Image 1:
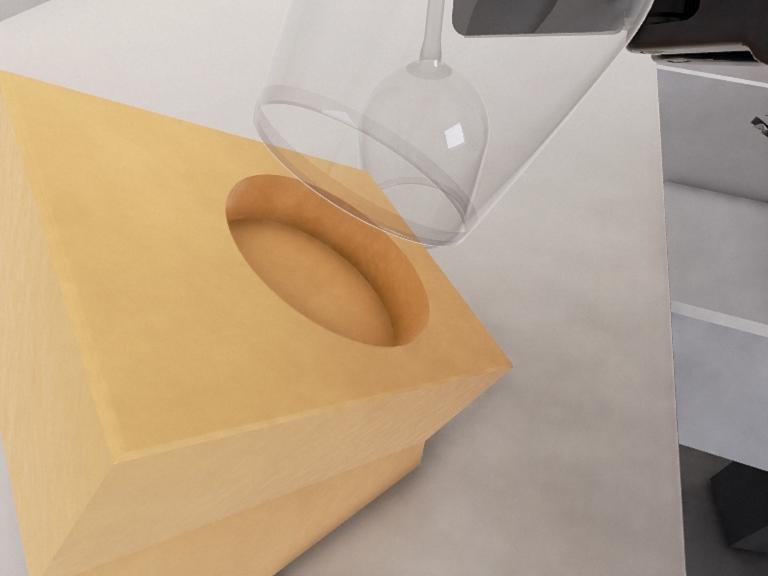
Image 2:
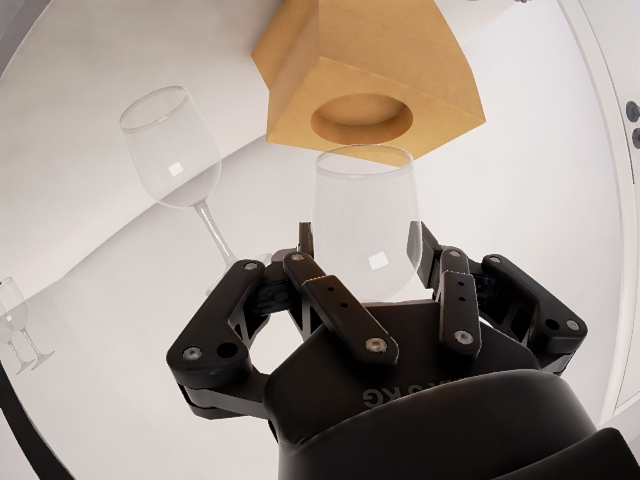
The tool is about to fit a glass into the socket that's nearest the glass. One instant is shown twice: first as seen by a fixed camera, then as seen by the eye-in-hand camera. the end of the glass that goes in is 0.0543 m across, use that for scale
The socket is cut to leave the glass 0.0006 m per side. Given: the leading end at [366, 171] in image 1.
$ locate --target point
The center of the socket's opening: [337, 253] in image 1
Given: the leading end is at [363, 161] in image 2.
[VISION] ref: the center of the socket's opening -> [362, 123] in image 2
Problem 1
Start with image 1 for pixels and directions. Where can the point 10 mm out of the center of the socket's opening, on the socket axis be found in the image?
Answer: [360, 222]

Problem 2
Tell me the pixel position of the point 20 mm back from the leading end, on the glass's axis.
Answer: [414, 87]

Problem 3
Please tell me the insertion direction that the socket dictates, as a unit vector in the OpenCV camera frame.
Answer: [-0.58, 0.66, 0.48]

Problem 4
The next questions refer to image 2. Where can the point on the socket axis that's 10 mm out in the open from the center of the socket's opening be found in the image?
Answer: [363, 139]

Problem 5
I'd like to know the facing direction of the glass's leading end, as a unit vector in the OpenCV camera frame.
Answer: [-0.01, -1.00, 0.06]

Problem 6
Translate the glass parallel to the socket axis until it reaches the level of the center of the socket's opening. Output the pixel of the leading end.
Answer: [361, 128]

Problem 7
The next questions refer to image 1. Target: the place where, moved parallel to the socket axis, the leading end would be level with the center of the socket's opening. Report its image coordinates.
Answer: [318, 236]

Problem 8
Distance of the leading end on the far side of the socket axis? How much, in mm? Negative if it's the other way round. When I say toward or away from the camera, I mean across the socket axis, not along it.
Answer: 1

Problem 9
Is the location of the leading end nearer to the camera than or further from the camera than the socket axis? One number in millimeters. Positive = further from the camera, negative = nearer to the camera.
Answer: 1

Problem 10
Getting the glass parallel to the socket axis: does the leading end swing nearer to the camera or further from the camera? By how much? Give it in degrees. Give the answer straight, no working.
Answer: 1° further

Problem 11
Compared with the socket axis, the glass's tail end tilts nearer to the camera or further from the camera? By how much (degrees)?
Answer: 1° further

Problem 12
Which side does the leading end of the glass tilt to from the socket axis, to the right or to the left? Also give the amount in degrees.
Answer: 5° right

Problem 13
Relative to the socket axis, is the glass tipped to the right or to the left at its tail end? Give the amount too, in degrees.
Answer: 5° left
